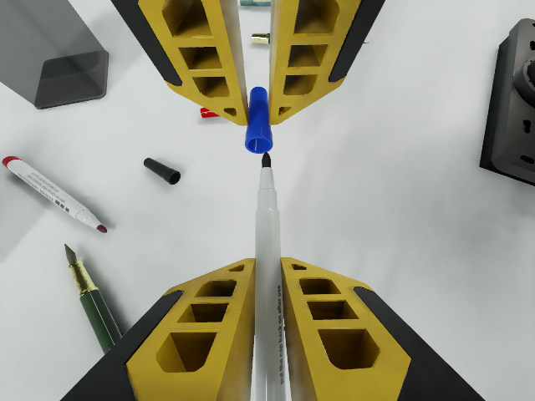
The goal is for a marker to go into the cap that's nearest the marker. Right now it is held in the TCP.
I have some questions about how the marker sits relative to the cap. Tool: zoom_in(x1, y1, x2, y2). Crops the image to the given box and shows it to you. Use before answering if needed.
zoom_in(210, 120, 320, 230)
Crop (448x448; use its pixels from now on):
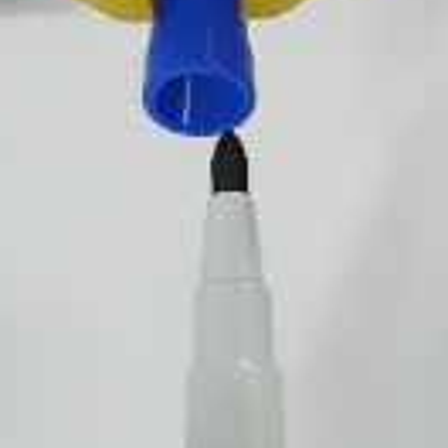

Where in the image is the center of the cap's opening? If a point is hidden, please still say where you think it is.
[199, 104]

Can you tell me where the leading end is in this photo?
[228, 131]

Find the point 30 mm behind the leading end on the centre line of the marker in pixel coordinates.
[233, 379]

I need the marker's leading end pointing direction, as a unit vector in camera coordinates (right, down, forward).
[-0.02, -0.98, 0.19]

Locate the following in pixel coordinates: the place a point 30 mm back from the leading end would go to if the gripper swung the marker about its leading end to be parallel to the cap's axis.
[233, 366]

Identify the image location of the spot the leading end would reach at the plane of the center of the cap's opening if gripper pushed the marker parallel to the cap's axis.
[228, 111]

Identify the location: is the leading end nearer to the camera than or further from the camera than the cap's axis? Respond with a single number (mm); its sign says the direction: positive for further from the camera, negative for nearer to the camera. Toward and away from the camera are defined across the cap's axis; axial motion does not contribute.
+1.5

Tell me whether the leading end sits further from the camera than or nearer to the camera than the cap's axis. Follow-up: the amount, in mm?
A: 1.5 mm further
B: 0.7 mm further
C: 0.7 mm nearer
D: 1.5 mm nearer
A

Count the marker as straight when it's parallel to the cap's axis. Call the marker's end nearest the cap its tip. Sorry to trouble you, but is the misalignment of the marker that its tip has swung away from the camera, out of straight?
No

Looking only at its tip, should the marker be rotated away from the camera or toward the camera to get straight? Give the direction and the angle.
Away from the camera, 11.6°

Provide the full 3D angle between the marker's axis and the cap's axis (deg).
11.6°
